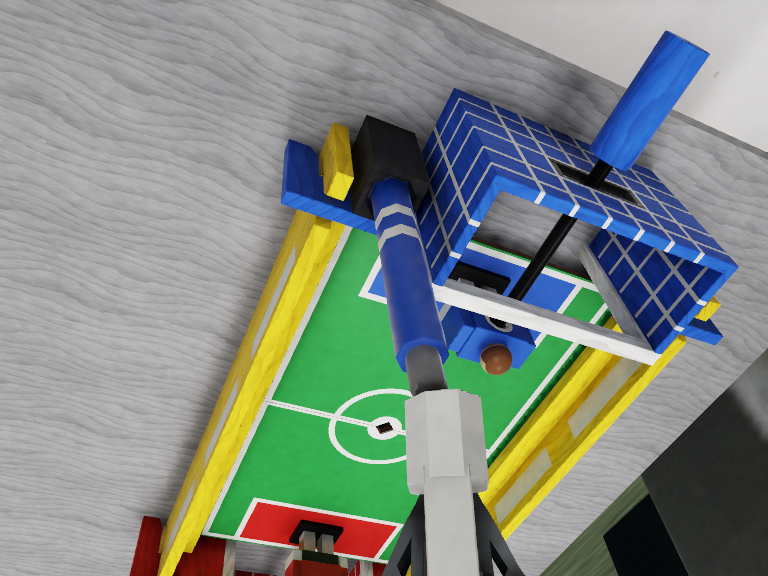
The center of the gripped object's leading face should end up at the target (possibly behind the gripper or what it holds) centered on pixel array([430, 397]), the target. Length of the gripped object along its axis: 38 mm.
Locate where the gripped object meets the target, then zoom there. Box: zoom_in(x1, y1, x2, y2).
zoom_in(280, 316, 540, 576)
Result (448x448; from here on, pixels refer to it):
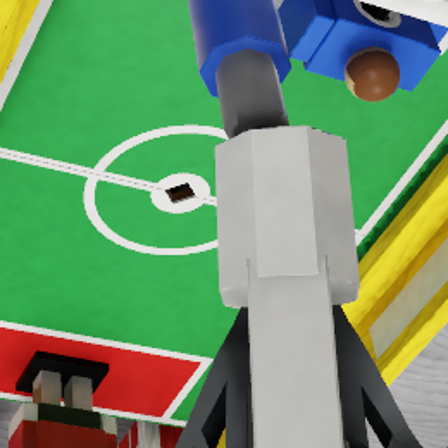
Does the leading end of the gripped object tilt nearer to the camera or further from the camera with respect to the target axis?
nearer
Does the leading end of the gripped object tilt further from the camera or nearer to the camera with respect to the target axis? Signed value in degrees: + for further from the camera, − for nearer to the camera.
-20
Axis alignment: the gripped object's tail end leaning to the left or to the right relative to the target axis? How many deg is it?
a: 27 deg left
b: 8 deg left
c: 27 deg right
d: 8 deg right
b
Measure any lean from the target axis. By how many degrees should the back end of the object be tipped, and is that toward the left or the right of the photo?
8°, toward the right.
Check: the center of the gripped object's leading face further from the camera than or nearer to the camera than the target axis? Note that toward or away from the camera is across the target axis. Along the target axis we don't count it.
nearer
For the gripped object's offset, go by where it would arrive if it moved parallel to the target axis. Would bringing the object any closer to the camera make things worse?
Yes
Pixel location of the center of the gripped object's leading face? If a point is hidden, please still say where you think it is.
(280, 150)
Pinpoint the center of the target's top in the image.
(259, 141)
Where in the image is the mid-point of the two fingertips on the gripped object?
(290, 312)
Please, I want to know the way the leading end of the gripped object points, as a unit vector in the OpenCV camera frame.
[-0.01, -0.85, 0.52]
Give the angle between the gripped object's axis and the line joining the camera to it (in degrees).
69 deg
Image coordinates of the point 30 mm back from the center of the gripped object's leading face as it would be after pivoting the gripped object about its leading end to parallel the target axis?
(327, 365)
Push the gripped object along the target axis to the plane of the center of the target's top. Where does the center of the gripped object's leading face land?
(276, 129)
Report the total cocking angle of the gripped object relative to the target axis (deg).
22 deg
